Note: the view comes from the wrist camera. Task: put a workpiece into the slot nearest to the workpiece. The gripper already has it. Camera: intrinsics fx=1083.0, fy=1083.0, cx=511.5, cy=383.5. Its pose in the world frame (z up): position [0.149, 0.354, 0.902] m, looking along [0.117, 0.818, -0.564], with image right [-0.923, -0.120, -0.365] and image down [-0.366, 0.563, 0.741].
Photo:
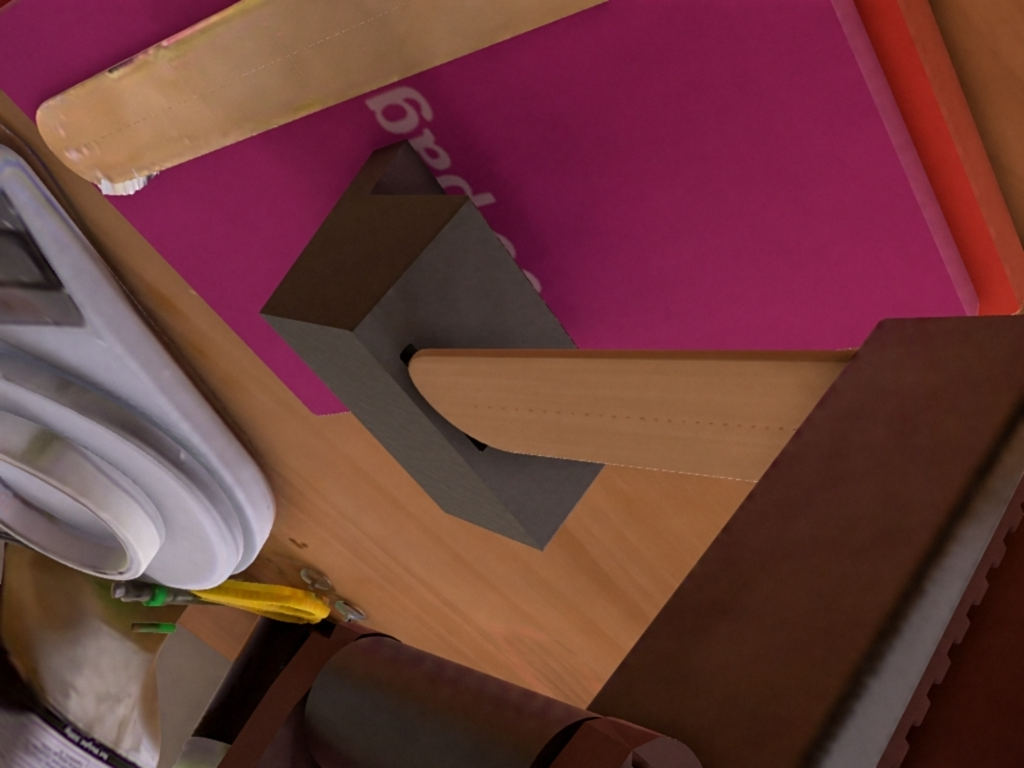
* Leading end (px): [430, 398]
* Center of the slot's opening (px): [447, 399]
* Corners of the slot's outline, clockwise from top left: [410, 341], [492, 439], [481, 453], [397, 356]
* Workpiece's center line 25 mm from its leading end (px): [517, 405]
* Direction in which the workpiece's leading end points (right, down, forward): [-0.63, -0.03, 0.77]
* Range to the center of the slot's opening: 20.2 cm
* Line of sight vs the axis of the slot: 36°
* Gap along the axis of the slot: 1.3 mm
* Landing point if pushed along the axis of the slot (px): [425, 397]
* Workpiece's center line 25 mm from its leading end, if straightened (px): [515, 421]
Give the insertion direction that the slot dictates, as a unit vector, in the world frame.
[0.71, 0.63, -0.31]
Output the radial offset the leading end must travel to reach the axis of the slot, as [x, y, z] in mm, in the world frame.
[-3.2, 2.3, -2.8]
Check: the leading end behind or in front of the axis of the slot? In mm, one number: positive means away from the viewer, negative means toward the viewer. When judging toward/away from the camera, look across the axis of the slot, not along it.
-4.8
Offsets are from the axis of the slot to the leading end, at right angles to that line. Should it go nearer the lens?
No
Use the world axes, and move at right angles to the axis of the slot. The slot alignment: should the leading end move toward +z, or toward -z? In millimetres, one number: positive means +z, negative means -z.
-2.8
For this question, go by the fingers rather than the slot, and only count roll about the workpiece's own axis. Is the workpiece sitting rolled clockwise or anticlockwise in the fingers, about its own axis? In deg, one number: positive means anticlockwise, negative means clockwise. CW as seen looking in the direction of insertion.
6
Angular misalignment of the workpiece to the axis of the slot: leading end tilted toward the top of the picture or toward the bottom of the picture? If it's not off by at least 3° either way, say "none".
Down
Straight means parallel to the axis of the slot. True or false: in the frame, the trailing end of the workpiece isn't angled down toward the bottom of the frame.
True
